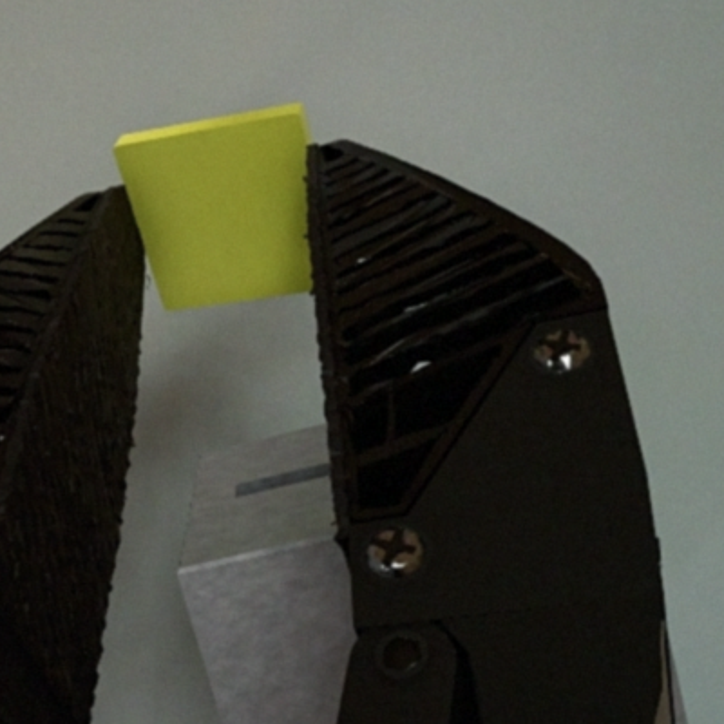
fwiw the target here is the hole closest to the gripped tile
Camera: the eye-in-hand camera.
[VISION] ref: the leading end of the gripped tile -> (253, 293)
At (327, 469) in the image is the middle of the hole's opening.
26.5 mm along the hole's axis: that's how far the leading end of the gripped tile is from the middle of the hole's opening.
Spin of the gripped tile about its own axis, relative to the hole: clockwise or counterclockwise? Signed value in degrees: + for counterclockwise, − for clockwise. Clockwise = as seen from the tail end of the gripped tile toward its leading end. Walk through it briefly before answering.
Across its leading end, its midline runs from (167, 305) to (343, 280)
Matched to the hole, that would run from (165, 314) to (343, 271)
So it's rolled about 12° clockwise
Final answer: -12

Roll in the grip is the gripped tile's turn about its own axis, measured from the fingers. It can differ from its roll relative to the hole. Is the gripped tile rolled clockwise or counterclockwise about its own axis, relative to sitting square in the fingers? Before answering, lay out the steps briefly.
Across its leading end, its midline runs from (167, 305) to (343, 280)
Square in the fingers, that would run from (166, 309) to (344, 276)
So it's rolled about 5° clockwise
Final answer: Clockwise

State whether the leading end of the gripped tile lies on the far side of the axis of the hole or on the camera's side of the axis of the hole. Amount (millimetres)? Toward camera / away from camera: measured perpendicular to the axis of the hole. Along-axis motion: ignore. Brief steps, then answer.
Leading end at (253, 293), hole at (327, 469)
Gap along the axis ≈ 26.5 mm
Pushed straight in, it lands at (302, 469)
Its miss has a component of 6.6 px away from the camera
Scale that way ≈ 2.54 px/mm
Offset = 6.6 / 2.54 = 2.6 mm
Final answer: Far side, 2.6 mm

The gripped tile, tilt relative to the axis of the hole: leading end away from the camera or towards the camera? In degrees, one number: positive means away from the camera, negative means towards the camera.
15

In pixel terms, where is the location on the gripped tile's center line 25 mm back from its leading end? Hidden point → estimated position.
(206, 126)

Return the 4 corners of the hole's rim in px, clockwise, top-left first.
(236, 484), (419, 440), (423, 453), (234, 497)

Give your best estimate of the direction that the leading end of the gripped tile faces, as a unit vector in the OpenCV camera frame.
[0.26, 0.86, 0.44]

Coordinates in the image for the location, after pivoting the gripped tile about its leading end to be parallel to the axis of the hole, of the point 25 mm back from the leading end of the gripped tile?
(204, 116)
